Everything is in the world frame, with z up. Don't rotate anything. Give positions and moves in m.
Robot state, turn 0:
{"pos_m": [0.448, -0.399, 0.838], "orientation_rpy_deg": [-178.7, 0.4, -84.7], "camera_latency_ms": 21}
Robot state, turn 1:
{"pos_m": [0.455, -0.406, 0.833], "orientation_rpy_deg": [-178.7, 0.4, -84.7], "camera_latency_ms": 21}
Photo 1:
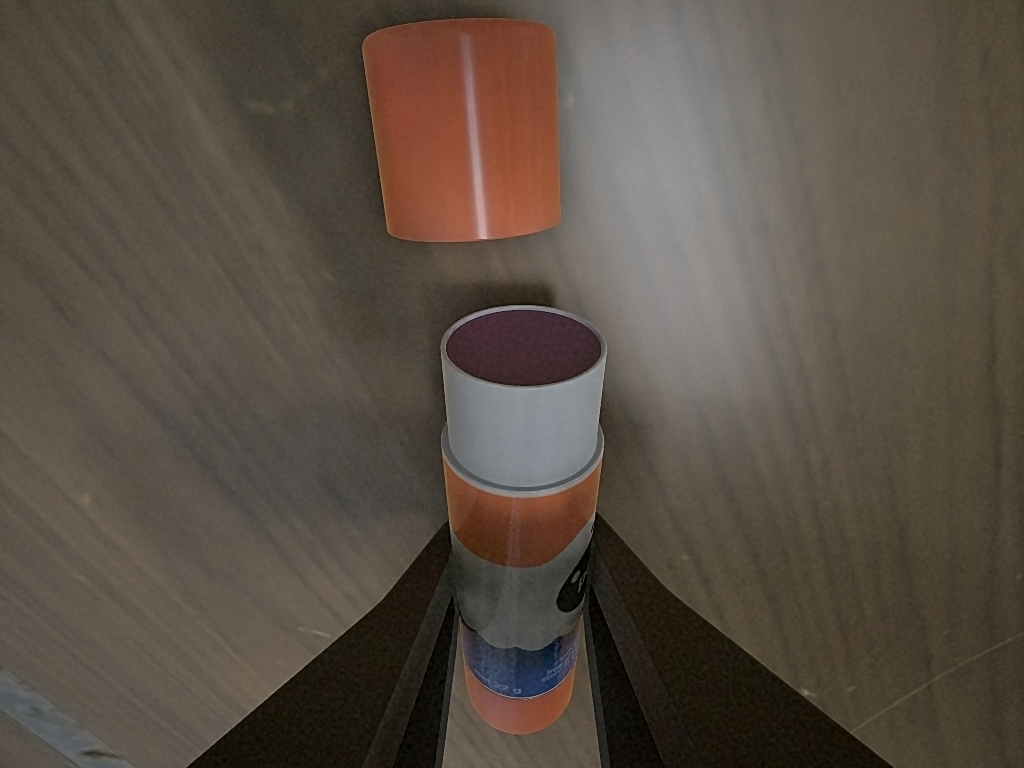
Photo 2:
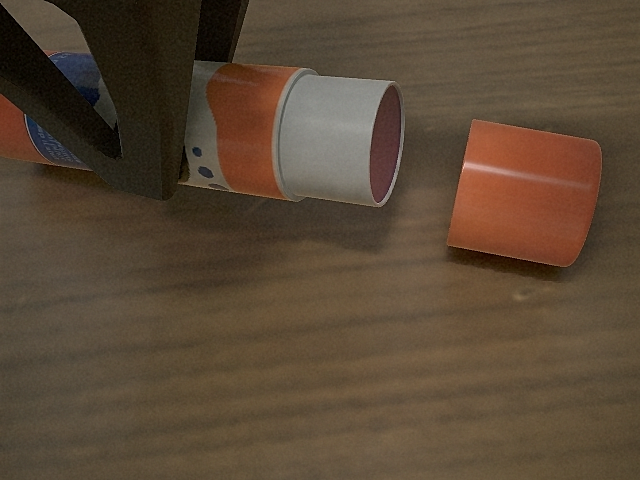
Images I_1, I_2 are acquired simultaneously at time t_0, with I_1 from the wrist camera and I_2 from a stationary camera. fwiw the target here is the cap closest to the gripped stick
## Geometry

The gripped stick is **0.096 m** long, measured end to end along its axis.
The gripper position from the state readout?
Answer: [0.455, -0.406, 0.833]
